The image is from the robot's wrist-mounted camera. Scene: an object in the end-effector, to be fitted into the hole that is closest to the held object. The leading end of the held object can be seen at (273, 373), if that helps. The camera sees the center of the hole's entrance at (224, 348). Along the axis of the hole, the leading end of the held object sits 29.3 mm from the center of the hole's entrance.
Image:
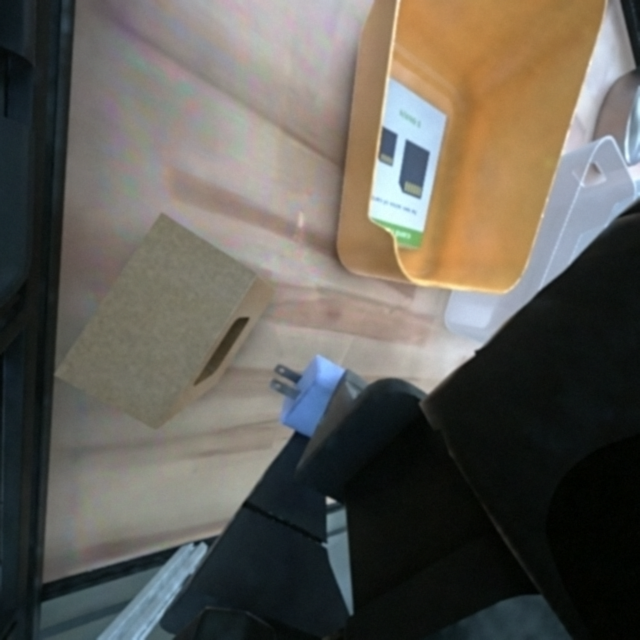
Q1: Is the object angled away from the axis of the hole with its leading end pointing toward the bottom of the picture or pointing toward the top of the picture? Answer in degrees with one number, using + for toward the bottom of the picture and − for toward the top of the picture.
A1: 3
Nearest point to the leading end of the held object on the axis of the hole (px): (271, 376)
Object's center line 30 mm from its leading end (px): (319, 398)
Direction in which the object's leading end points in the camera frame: [-0.82, -0.52, -0.23]
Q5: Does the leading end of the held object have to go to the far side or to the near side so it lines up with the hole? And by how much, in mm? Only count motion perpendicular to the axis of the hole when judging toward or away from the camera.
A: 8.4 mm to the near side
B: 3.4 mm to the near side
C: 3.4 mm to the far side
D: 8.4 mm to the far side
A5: C
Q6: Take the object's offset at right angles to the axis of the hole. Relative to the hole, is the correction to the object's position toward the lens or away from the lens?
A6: Away from the lens
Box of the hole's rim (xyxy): [189, 316, 251, 389]
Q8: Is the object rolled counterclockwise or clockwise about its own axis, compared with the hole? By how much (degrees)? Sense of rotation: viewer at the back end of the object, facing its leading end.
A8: Counterclockwise, 17 degrees
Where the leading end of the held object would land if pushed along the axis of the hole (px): (225, 344)
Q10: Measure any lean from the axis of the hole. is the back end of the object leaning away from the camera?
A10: yes
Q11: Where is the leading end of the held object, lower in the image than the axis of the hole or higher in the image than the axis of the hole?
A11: Higher
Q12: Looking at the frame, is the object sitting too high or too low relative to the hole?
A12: Too high
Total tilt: 9 degrees
